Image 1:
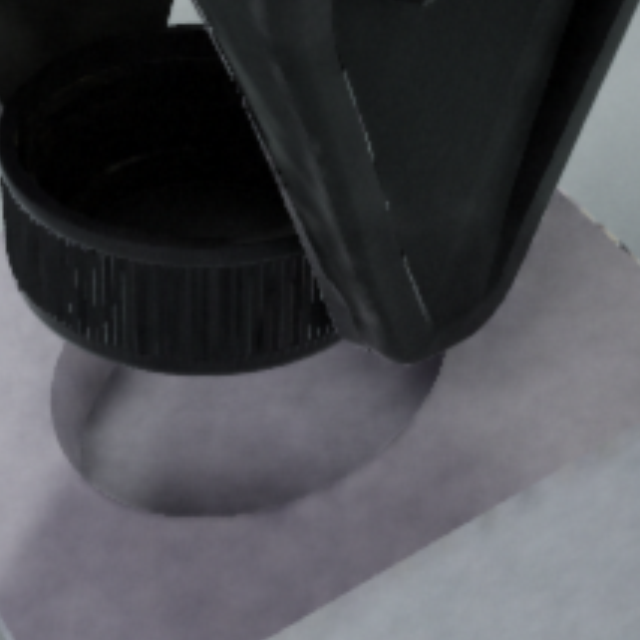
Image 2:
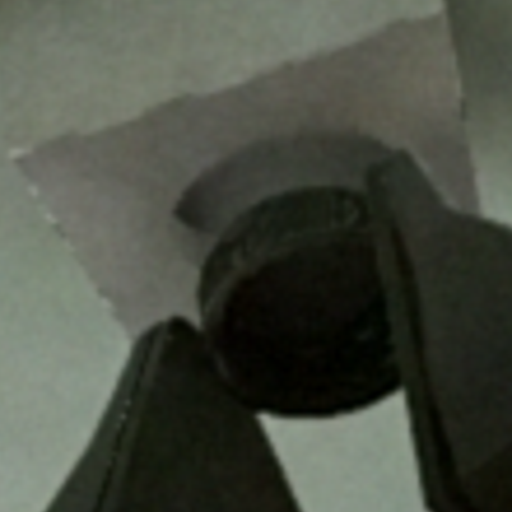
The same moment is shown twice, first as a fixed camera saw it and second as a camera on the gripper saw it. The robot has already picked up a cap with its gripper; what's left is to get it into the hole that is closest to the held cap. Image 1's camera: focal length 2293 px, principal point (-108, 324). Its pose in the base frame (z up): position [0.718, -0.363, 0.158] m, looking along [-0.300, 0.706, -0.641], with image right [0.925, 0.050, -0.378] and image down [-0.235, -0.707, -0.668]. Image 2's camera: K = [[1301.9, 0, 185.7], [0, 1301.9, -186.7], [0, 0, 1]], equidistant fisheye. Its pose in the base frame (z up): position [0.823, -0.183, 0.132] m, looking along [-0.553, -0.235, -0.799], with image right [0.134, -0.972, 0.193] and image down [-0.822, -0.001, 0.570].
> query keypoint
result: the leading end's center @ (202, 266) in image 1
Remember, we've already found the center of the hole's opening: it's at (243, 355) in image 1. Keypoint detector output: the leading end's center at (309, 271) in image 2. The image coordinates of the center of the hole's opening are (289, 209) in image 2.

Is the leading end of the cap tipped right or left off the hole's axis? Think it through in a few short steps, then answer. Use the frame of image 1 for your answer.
Leading end at (202, 266)
10 mm back along its center line: (202, 155)
If it were straight, that would be at (163, 172)
The difference has a component of 43.2 px right
At about 13.79 px/mm, that's 43.2 / 13.79 = 3.1 mm
Its tail end leans asin(3.1 / 10) = 18° that way, so its leading end points left
=> left
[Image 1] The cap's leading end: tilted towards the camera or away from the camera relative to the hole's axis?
towards
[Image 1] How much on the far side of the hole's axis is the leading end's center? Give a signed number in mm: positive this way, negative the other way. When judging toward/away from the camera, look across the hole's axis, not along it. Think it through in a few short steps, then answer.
Image 1: leading end at (202, 266), hole at (243, 355)
Image 2: leading end at (309, 271), hole at (289, 209)
Let g be the gap along the axis, d the offset away from image 1's camera, and s the offset to the right in image 1
s ≈ -0.2 mm
In image 1 it looks 7.4 mm out along the axis: 0.71 g + 0.7 d = 7.4
In image 2 it looks 0.1 mm across the axis (right is positive): -0.99 d + 0.15 s = 0.1
Solving: g = 10.6 mm, d = -0.1 mm
=> -0.1
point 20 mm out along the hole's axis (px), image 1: (167, 174)
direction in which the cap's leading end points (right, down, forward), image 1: [0.08, 0.79, 0.60]
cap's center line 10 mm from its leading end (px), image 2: (323, 320)
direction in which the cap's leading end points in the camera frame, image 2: [-0.09, -0.30, 0.95]
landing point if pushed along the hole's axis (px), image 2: (289, 209)
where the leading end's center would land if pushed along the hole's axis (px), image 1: (241, 357)
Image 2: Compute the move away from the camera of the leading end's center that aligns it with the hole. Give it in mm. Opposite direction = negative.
-0.2
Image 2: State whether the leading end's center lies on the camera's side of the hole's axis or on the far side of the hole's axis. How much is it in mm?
far side, 0.2 mm
